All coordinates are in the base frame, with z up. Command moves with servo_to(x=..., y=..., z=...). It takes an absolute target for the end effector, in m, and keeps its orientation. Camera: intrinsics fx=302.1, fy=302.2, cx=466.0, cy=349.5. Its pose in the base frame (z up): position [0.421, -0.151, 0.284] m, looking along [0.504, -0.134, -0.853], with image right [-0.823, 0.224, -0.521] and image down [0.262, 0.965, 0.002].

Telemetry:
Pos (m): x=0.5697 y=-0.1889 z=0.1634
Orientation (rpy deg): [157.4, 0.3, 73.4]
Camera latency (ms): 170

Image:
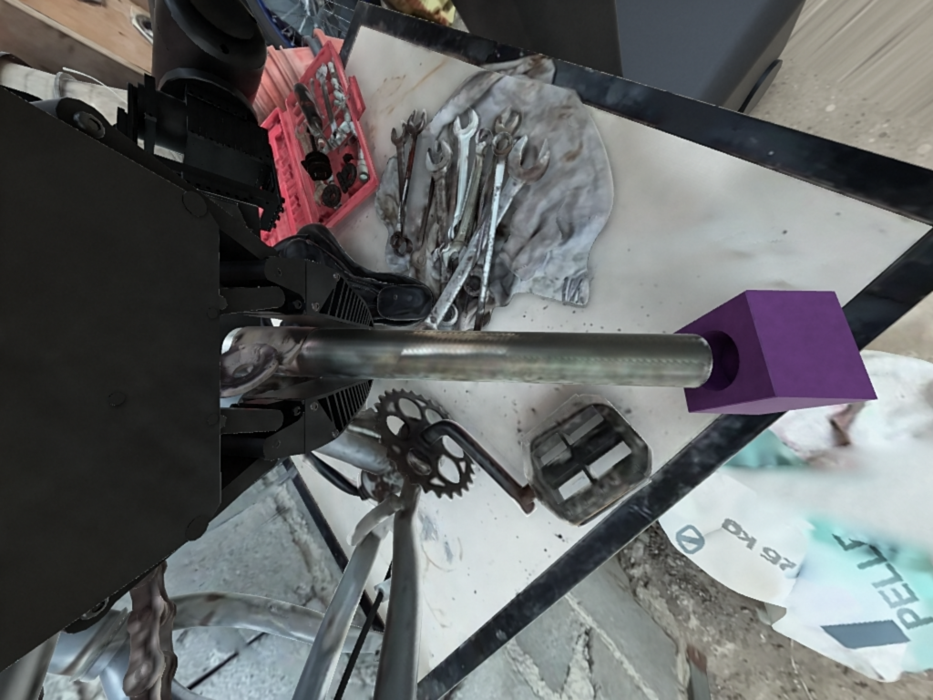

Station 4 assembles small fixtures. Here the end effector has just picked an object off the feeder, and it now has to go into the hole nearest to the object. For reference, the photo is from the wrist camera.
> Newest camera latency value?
170 ms
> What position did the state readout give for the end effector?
x=0.5697 y=-0.1889 z=0.1634
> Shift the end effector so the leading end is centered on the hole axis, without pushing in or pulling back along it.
servo_to(x=0.5705, y=-0.1895, z=0.1618)
